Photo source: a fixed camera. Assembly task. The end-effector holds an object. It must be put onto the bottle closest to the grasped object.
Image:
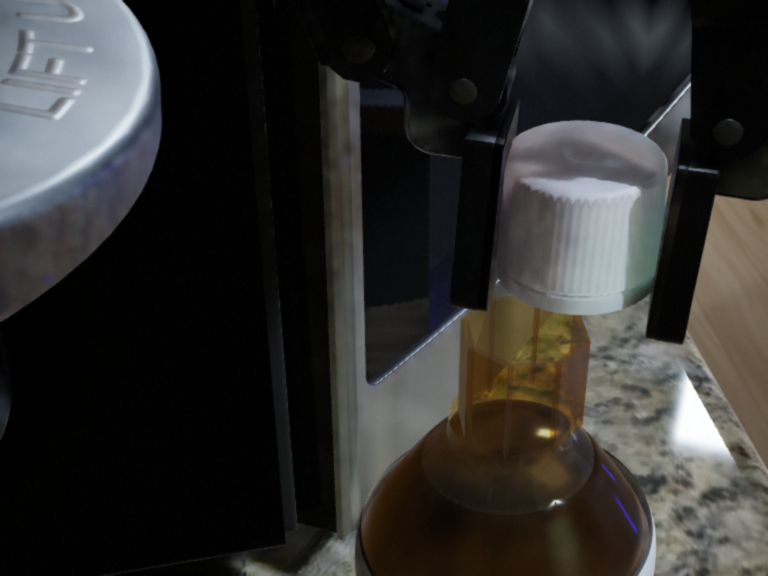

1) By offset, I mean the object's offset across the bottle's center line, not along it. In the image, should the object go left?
Yes
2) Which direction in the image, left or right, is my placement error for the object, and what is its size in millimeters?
Right, 9.0 mm
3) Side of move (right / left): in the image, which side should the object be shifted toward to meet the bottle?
Left
